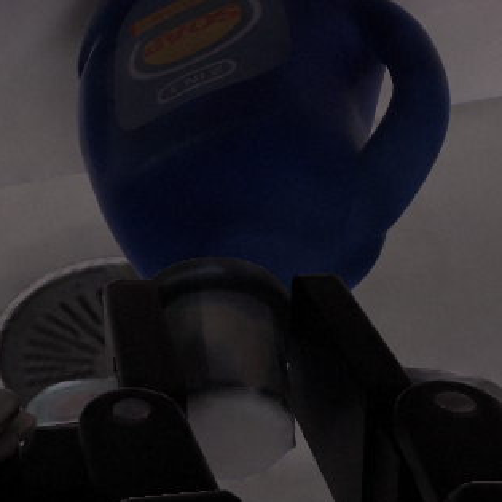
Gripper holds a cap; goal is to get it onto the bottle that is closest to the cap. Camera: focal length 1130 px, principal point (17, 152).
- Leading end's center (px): (209, 319)
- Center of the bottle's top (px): (260, 280)
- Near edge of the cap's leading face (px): (199, 255)
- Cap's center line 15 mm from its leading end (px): (219, 389)
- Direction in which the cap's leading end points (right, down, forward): [0.05, -0.55, 0.83]
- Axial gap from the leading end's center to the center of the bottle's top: 22.8 mm
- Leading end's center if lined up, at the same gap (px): (276, 375)
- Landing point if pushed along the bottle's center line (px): (199, 226)
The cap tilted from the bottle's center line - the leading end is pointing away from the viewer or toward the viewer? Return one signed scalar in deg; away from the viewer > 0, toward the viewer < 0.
+2
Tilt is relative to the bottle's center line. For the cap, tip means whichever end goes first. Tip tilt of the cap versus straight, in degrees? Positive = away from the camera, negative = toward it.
+2°
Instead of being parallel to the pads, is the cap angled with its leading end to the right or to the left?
Right
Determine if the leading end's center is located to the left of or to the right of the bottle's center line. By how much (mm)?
9.2 mm left
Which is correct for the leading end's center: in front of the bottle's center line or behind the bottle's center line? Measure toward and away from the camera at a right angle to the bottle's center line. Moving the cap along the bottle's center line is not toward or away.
In front
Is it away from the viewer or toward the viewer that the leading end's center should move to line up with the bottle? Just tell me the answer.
Away
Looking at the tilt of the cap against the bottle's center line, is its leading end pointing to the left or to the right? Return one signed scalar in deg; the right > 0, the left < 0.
-1
